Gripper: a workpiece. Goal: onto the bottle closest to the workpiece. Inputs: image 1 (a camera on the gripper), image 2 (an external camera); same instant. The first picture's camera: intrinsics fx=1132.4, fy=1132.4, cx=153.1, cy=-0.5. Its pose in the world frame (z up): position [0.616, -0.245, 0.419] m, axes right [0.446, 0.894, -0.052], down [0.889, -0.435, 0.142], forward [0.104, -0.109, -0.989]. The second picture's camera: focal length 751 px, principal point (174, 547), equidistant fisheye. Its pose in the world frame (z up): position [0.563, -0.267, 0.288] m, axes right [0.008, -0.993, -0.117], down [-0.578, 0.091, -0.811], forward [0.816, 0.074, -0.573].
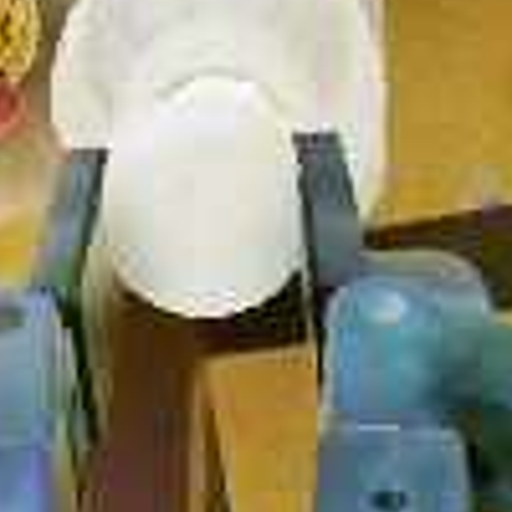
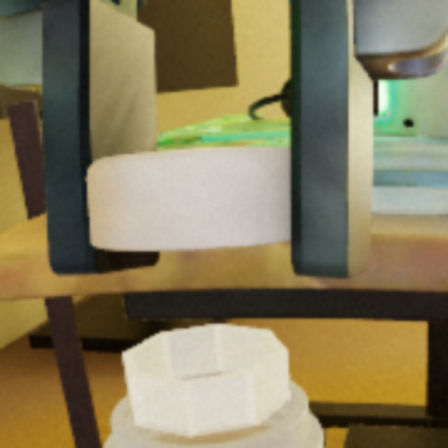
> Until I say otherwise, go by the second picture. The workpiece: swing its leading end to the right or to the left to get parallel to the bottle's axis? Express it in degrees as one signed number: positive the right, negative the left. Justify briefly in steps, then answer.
Leading end at (202, 234)
10 mm back along its center line: (197, 157)
If it were straight, that would be at (194, 158)
The difference has a component of 3.6 px to the right
At about 8.13 px/mm, that's 3.6 / 8.13 = 0.4 mm
Its tail end leans asin(0.4 / 10) = 2° that way, so its leading end points to the left
=> 2
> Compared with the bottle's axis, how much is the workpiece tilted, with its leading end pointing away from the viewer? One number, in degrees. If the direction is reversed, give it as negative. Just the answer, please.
-5
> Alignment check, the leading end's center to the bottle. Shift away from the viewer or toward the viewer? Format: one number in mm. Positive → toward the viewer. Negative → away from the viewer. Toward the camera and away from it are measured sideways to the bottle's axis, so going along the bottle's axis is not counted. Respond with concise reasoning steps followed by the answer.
The second picture: leading end at (202, 234), bottle at (202, 351)
The first picture: leading end at (204, 191), bottle at (217, 157)
Let g be the gap along the axis, d the offset away from the second picture's camera, and s the offset to the right in the second picture
s ≈ 1.6 mm
In the second picture it looks 14.9 mm out along the axis: 0.94 g + 0.35 d = 14.9
In the first picture it looks 4.6 mm out along the axis: 0.28 g + 0.87 d + 0.41 s = 4.6
Solving: g = 16.1 mm, d = -0.6 mm
=> -0.6
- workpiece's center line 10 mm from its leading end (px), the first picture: (204, 222)
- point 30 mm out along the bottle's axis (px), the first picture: (218, 224)
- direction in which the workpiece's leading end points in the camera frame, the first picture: [0.05, -0.23, 0.97]
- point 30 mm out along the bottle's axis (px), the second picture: (177, 130)
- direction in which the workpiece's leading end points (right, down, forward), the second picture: [0.07, 0.86, 0.51]
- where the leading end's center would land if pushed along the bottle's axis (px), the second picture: (215, 351)
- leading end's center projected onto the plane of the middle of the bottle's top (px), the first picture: (205, 158)
